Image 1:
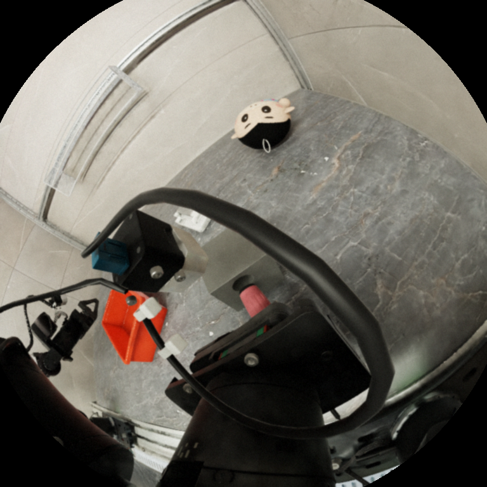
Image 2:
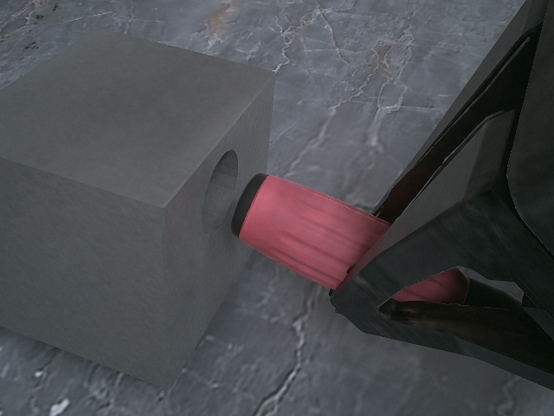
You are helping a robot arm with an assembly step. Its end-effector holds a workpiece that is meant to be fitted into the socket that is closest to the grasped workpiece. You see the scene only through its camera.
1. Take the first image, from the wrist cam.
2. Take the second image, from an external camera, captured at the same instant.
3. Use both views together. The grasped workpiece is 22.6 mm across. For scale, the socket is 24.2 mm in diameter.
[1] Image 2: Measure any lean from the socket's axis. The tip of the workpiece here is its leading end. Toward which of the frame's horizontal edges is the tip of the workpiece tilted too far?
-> Toward the top edge

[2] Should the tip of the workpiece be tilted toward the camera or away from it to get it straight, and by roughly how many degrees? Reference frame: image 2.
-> Away from the camera, 8°

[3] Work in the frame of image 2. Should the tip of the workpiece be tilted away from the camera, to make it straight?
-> Yes
